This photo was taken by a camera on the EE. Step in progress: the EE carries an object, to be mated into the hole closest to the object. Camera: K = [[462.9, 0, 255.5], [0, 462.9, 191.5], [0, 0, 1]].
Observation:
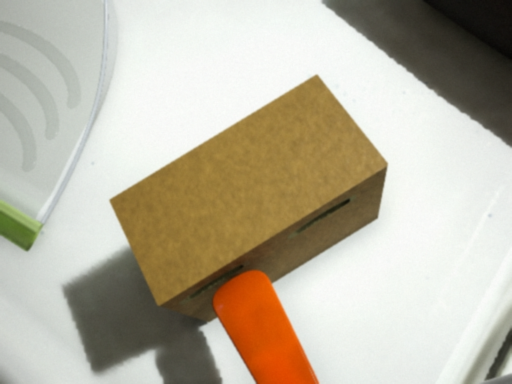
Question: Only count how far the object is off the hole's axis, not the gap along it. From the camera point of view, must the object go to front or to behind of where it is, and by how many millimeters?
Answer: To front, 3.2 mm

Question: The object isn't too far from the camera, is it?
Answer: Yes, it is.

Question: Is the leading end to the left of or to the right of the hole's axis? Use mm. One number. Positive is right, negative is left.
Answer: +6.6

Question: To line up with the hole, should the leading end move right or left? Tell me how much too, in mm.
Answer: left, 6.6 mm

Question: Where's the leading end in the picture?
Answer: (233, 278)

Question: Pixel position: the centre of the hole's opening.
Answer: (214, 282)

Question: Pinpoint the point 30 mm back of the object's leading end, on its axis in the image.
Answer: (273, 354)

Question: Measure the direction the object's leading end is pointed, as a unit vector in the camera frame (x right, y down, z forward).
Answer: [-0.47, -0.79, 0.39]

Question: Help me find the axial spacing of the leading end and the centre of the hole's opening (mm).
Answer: 1.2 mm

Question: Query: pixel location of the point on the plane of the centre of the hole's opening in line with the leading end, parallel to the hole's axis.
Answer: (231, 275)
